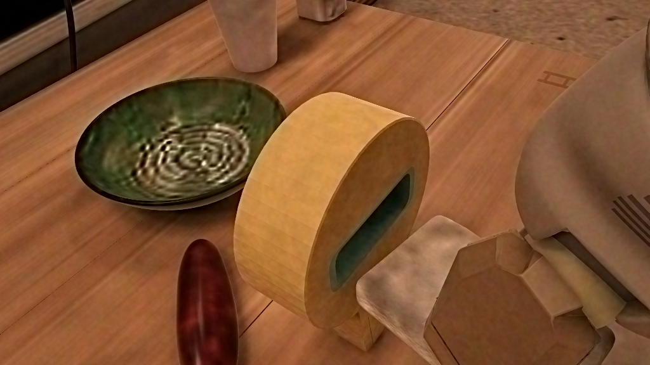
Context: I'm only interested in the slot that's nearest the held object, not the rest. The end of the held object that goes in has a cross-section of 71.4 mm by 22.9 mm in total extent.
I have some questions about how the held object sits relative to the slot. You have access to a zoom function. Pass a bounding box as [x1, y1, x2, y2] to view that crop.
[290, 130, 520, 360]
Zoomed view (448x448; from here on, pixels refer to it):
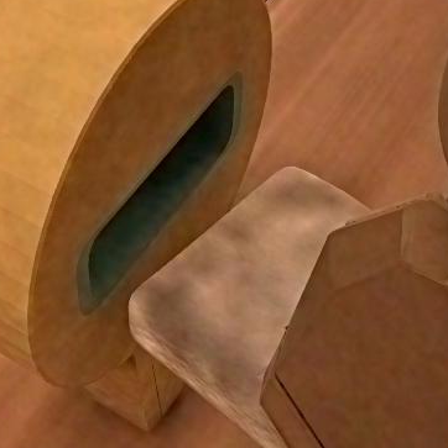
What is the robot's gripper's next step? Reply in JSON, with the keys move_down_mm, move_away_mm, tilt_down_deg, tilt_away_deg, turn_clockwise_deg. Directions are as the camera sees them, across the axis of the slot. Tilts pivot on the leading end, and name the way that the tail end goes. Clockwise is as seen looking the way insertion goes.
{"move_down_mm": -8.5, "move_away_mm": -6.8, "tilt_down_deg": -10, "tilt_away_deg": 6, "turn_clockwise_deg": 2}
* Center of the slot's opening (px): (166, 188)
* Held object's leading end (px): (208, 240)
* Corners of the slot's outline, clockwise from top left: (235, 75), (231, 142), (92, 309), (86, 245)
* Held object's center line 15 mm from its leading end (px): (249, 271)
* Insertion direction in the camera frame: [-0.80, -0.36, 0.47]
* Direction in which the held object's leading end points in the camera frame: [-0.67, -0.48, 0.56]
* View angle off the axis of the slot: 69 degrees
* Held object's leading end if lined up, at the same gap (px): (214, 210)
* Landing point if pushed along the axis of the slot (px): (161, 217)
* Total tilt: 11 degrees
